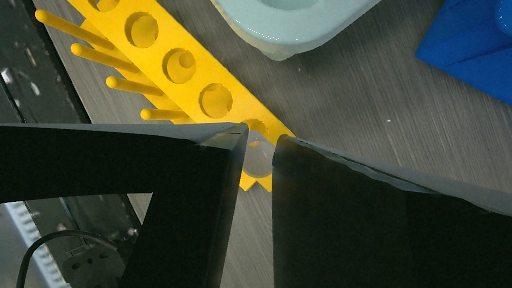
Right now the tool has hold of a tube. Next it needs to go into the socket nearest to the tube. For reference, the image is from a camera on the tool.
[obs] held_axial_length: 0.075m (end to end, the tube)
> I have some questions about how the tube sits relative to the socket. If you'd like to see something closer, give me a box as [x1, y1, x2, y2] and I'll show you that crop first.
[210, 110, 310, 210]
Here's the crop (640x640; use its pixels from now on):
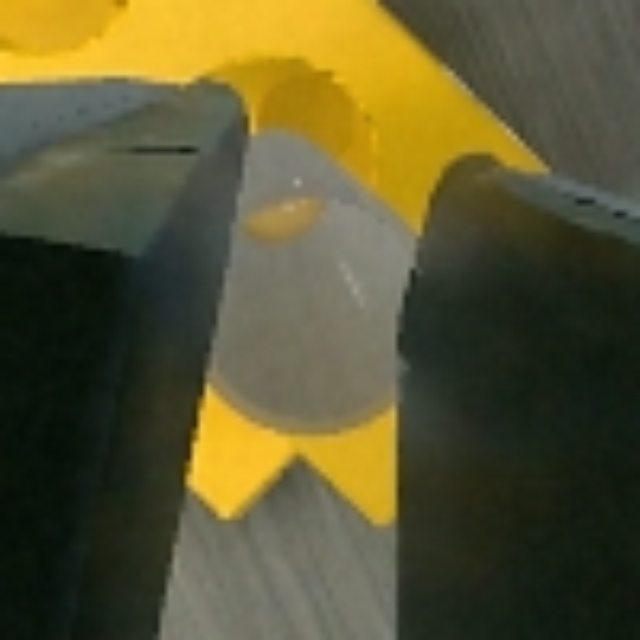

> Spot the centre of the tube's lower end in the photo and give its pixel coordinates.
[275, 186]

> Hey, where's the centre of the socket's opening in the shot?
[268, 165]

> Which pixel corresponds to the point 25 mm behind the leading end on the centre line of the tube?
[282, 209]

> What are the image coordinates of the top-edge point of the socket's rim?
[267, 56]

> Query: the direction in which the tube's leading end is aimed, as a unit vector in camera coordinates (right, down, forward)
[-0.04, -0.10, 0.99]

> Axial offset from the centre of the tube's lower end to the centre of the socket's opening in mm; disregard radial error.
Can't tell exactly when looking along the axis: roughly 0 to 12 mm. A look from the side would settle it.

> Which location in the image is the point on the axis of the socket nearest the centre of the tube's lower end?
[265, 168]

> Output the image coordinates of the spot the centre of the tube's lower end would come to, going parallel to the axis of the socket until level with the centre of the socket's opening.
[277, 182]

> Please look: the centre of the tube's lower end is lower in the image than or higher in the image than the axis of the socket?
lower

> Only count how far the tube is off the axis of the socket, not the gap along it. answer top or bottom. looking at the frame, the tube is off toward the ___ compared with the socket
bottom

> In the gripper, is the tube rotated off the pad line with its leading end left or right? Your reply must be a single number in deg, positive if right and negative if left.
0

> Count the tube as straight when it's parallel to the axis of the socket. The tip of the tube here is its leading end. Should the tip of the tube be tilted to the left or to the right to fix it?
The tip should be tilted to the right.

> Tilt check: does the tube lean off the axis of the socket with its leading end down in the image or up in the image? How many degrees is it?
1 degree down
